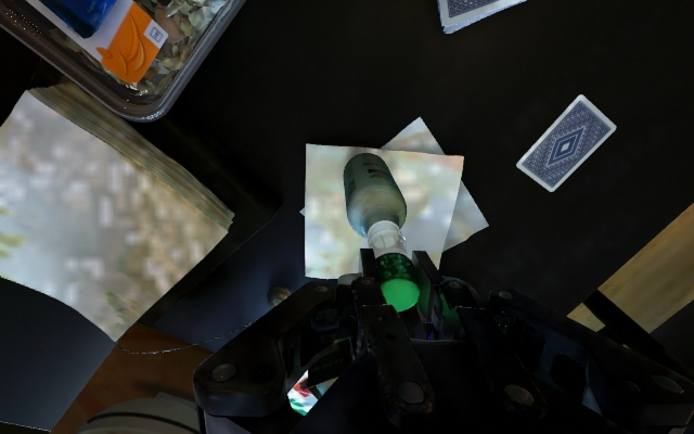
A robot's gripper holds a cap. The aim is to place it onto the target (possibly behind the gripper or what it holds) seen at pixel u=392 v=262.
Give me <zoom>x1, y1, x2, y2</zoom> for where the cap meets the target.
<zoom>320, 190, 430, 300</zoom>
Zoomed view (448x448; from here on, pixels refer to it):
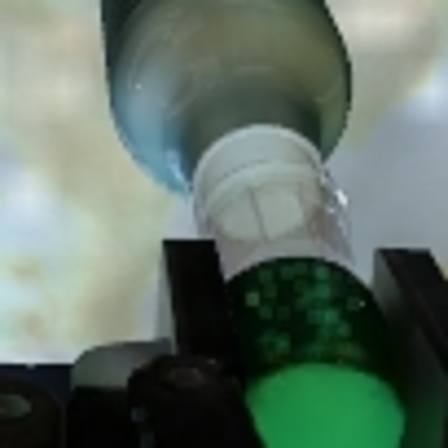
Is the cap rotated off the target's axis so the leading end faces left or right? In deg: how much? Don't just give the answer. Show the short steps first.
Leading end at [288, 329]
10 mm back along its center line: [300, 378]
If it were straight, that would be at [301, 377]
The difference has a component of 1.4 px left
At about 7.69 px/mm, that's 1.4 / 7.69 = 0.2 mm
Its back end leans asin(0.2 / 10) = 1° that way, so its leading end points right
Answer: right, 1°
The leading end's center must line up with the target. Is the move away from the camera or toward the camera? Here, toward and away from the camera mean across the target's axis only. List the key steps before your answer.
Leading end at [288, 329], target at [292, 295]
Gap along the axis ≈ 11.9 mm
Pushed straight on, it lands at [274, 278]
Its miss has a component of 21.1 px toward the camera
Scale that way ≈ 5.56 px/mm
Offset = 21.1 / 5.56 = 3.8 mm
Answer: away
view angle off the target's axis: 38°
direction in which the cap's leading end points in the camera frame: [-0.03, -0.48, 0.88]
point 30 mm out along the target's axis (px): [334, 438]
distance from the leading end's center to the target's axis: 4.3 mm
